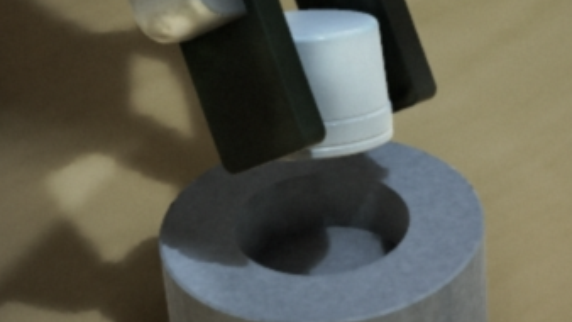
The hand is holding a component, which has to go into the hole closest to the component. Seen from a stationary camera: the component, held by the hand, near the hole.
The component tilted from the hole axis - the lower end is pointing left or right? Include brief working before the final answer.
Lower end at (309, 139)
20 mm back along its center line: (303, 39)
If it were straight, that would be at (301, 51)
The difference has a component of 2.8 px right
At about 5.21 px/mm, that's 2.8 / 5.21 = 0.5 mm
Its back end leans asin(0.5 / 20) = 1° that way, so its lower end points left
Answer: Left
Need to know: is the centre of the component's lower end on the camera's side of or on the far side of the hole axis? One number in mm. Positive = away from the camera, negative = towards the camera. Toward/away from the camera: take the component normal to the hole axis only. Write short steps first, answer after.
Lower end at (309, 139), hole at (321, 222)
Gap along the axis ≈ 21.4 mm
Pushed straight in, it lands at (317, 228)
Its miss has a component of 6.3 px towards the camera
Scale that way ≈ 2.85 px/mm
Offset = 6.3 / 2.85 = 2.2 mm
Answer: -2.2
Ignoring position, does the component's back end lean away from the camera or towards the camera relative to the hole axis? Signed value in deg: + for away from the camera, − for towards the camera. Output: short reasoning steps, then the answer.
If it were straight, the component would be seen about 57° from end-on
It's seen about 76° from end-on
Its back end leans 76 - 57 = 19° away from the camera, so its lower end points towards the camera
Answer: 19
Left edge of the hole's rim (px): (232, 230)
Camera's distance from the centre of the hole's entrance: 39.4 cm
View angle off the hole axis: 55°
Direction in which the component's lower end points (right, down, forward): [0.05, 0.97, 0.24]
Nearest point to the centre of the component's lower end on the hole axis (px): (313, 133)
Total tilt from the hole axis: 19°
